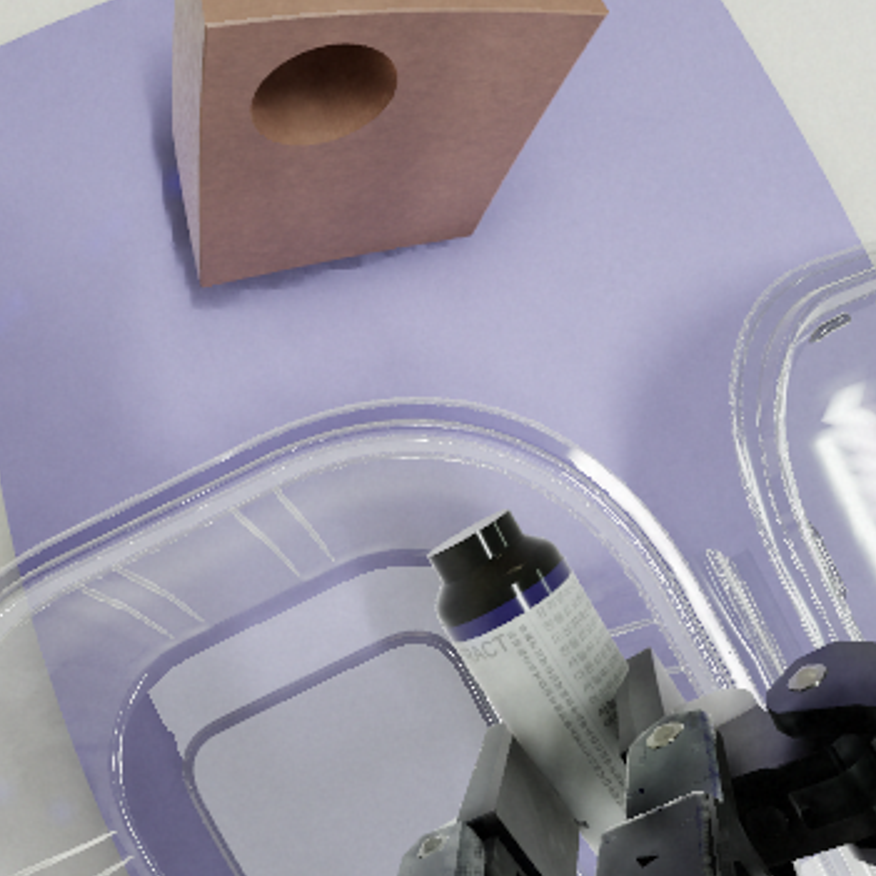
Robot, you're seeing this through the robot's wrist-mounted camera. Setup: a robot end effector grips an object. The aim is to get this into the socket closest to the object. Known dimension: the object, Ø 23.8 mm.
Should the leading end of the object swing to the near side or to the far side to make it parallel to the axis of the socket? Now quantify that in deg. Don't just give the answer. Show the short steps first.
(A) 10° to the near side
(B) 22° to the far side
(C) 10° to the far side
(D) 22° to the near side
If it were straight, the object would be seen about 85° from end-on
It's seen about 95° from end-on
Its rear end leans 95 - 85 = 10° to the far side, so its leading end points to the near side
Final answer: C

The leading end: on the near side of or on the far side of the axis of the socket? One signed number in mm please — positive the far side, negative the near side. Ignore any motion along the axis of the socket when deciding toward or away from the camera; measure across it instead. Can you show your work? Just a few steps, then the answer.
Leading end at (467, 532), socket at (324, 97)
Gap along the axis ≈ 79.5 mm
Pushed straight in, it lands at (337, 146)
Its miss has a component of 50.6 px to the far side
Scale that way ≈ 3.11 px/mm
Offset = 50.6 / 3.11 = 16.3 mm
Final answer: +16.3

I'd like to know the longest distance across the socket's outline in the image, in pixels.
153

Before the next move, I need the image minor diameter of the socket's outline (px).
92

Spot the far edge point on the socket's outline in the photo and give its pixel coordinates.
(336, 139)

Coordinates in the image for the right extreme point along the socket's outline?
(397, 74)

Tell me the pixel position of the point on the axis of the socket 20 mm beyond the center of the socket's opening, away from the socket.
(350, 184)

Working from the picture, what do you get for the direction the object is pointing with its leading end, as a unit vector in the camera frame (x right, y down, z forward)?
[-0.48, -0.87, -0.10]

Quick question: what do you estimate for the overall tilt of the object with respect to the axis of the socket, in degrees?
14
